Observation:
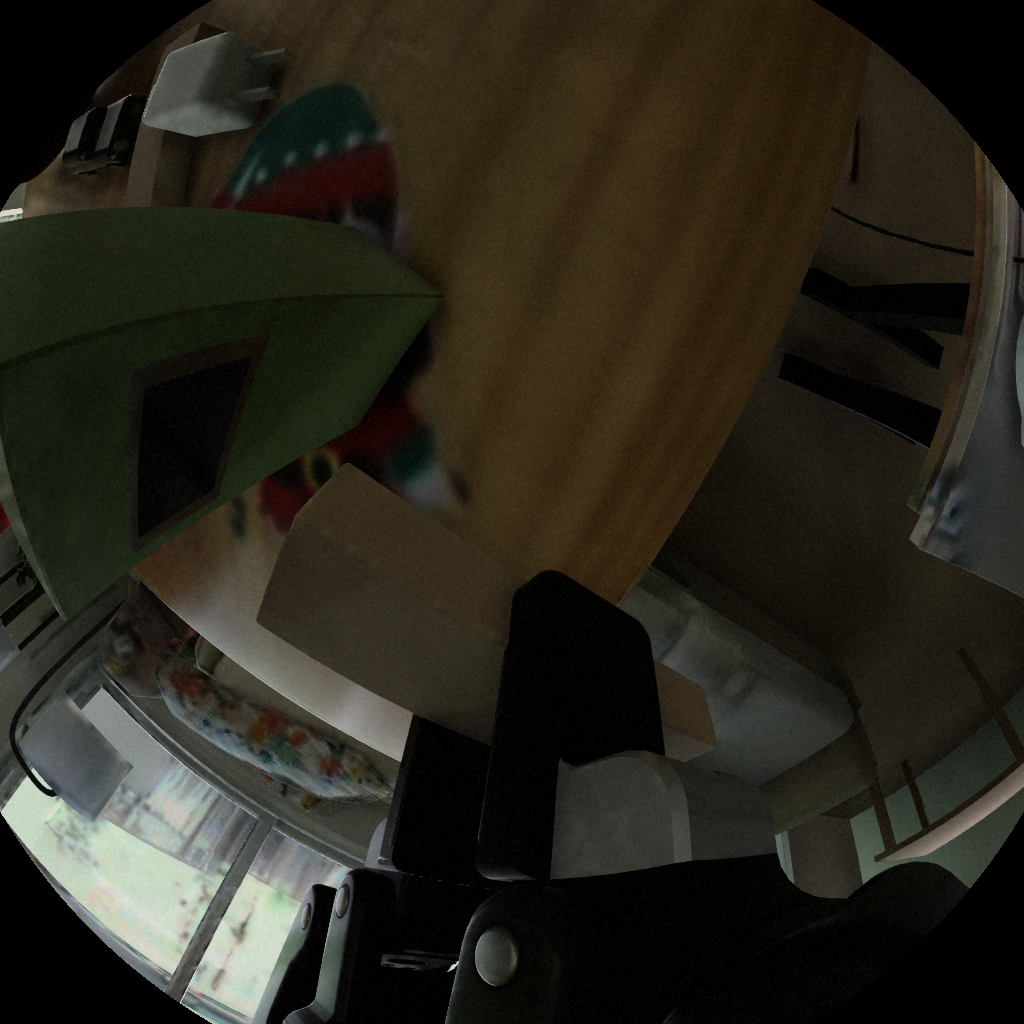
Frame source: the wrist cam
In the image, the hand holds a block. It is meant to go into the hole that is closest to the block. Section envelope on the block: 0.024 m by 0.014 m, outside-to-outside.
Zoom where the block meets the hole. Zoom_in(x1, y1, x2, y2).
zoom_in(100, 170, 680, 750)
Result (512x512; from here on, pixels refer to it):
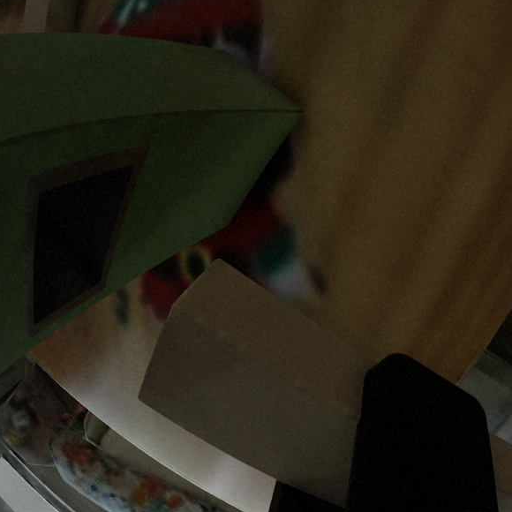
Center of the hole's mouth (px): [75, 248]
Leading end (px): [171, 331]
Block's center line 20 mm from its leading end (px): [278, 399]
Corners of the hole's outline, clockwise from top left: [39, 193], [135, 164], [100, 282], [34, 325]
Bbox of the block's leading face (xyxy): [135, 254, 218, 399]
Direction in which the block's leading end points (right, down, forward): [-0.79, -0.55, -0.26]
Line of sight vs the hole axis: 59 degrees
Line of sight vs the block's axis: 82 degrees
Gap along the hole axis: 18.1 mm
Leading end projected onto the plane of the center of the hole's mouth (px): [99, 256]
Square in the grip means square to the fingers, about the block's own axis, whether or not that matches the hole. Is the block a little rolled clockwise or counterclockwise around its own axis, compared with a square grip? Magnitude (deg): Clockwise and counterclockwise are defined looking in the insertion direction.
Clockwise, 3 degrees
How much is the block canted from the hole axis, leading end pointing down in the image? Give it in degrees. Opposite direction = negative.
+9
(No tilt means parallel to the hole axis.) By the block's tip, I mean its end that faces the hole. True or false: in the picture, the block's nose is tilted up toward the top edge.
False
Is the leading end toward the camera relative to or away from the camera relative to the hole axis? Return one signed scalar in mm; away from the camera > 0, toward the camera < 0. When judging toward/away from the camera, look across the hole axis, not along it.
+7.5
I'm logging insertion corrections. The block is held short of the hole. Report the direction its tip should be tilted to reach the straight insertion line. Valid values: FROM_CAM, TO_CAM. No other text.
FROM_CAM
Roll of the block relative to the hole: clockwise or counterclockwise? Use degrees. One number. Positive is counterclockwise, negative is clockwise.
-4
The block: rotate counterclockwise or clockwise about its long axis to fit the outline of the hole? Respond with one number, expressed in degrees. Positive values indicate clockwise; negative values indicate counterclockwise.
-4
